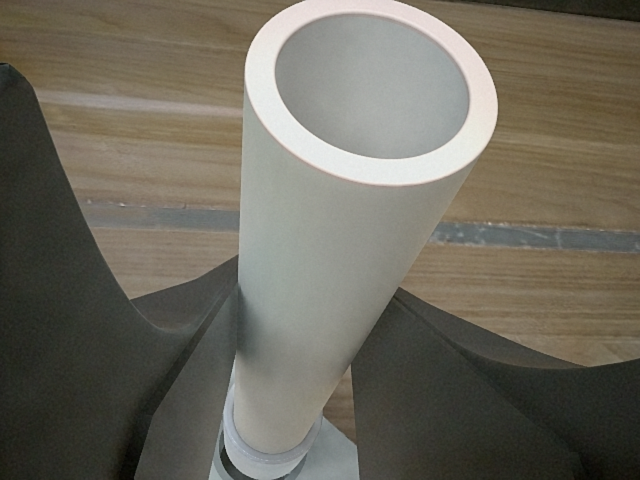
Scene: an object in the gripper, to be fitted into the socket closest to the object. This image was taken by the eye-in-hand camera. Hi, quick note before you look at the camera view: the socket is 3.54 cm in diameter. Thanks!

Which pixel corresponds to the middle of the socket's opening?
x=260, y=444

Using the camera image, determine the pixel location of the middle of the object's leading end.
x=266, y=435

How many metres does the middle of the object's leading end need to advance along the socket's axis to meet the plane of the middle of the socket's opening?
Can't tell exactly from nearly end-on: probably 0.000 to 0.026 m. A side view would help.

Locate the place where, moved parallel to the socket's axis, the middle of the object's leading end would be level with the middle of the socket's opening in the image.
x=263, y=446

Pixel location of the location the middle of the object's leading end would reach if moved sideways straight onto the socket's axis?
x=262, y=433

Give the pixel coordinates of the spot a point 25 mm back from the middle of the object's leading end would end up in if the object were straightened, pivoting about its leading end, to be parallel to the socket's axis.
x=270, y=419

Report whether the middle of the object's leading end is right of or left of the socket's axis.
Right

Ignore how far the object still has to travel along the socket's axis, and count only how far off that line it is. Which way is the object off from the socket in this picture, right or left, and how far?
Right, 1 mm

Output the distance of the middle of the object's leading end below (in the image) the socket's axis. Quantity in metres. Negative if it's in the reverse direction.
0.001

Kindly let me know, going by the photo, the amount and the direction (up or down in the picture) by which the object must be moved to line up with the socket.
Up, 1 mm

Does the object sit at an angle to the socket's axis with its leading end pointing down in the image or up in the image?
Up

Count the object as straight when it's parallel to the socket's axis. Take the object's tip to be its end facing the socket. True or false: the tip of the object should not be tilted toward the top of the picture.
True

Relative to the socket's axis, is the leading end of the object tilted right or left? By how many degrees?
0 degrees
